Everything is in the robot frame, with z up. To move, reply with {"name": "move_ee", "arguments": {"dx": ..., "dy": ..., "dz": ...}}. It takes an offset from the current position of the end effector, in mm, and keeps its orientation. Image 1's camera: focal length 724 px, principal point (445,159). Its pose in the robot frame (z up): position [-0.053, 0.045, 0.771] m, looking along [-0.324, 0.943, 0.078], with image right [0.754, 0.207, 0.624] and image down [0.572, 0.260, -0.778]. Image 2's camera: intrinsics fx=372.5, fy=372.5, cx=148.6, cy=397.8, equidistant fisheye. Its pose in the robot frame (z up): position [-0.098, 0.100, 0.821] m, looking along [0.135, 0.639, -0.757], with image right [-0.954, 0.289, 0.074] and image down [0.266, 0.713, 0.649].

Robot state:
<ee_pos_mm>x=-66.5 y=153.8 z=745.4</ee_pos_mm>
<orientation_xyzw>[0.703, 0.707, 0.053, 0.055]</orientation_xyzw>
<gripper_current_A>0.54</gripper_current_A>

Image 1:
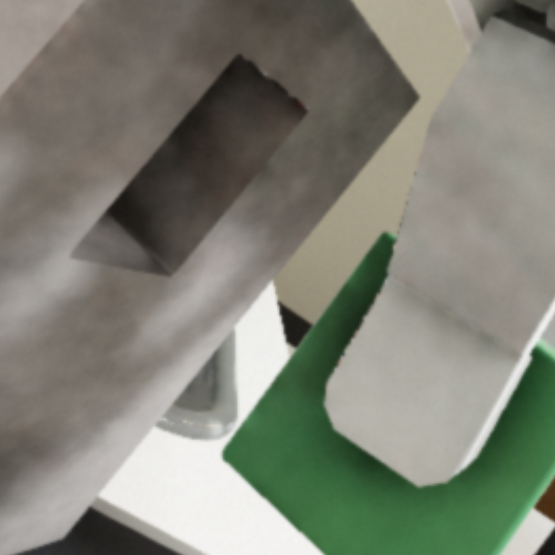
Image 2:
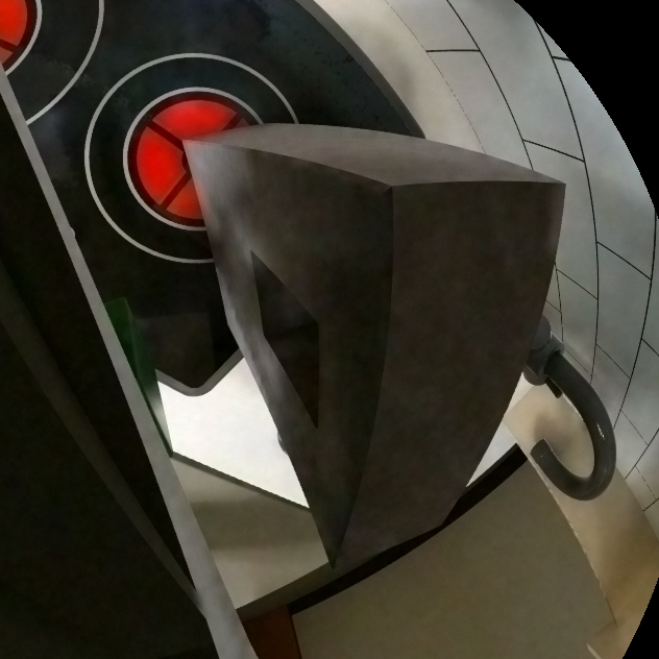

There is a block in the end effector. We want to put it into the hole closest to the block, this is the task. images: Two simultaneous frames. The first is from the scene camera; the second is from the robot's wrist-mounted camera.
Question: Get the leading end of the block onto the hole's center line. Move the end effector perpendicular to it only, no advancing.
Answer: {"name": "move_ee", "arguments": {"dx": 0.0, "dy": -4.7, "dz": 6.4}}

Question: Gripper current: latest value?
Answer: 0.54 A
